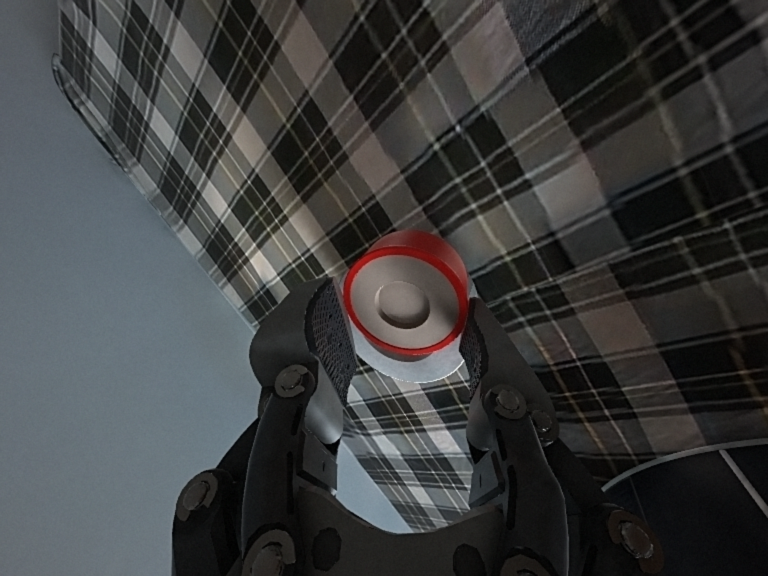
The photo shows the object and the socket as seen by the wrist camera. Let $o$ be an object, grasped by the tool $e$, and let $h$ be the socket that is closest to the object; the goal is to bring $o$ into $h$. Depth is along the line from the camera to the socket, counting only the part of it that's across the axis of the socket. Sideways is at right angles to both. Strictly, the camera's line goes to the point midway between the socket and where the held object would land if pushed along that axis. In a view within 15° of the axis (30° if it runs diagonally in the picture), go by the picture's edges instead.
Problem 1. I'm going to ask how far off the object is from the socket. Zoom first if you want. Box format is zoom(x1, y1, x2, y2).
zoom(250, 100, 590, 440)
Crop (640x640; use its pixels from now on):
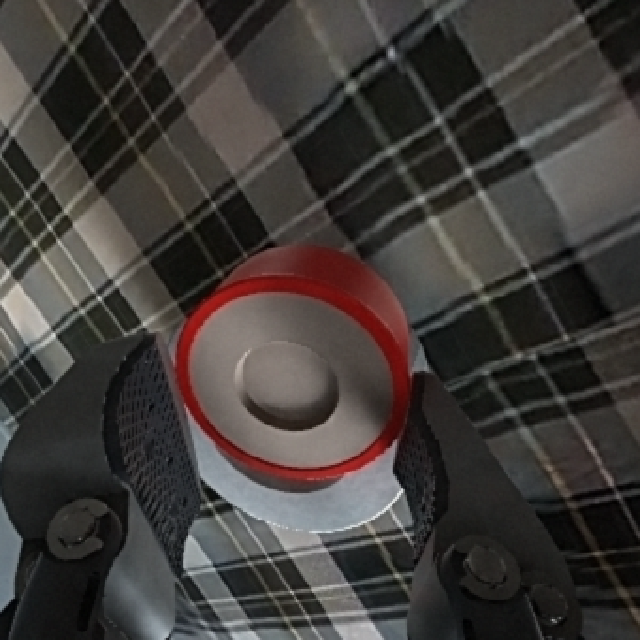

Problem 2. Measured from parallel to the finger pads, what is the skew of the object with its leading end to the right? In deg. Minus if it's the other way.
11

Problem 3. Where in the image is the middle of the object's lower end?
[305, 339]

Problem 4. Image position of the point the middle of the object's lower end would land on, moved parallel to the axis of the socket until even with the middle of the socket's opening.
[310, 333]

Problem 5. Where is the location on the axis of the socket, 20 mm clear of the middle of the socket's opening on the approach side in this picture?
[245, 460]

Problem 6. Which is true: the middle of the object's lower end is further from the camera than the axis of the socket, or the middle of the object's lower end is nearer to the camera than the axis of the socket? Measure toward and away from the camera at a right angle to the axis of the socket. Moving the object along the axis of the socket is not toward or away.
nearer

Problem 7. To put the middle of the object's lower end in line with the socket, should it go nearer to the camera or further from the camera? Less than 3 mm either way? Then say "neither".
further

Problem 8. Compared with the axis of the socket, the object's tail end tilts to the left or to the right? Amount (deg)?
right, 10°

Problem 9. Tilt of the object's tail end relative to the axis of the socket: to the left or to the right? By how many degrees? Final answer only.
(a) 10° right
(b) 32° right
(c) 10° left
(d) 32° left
a

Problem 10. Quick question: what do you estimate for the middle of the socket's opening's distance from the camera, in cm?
14.6 cm

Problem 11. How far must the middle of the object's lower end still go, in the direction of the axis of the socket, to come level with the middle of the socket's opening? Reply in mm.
4 mm

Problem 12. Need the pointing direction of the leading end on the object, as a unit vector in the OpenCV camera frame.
[0.28, -0.48, 0.83]

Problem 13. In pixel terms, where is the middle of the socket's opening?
[273, 422]
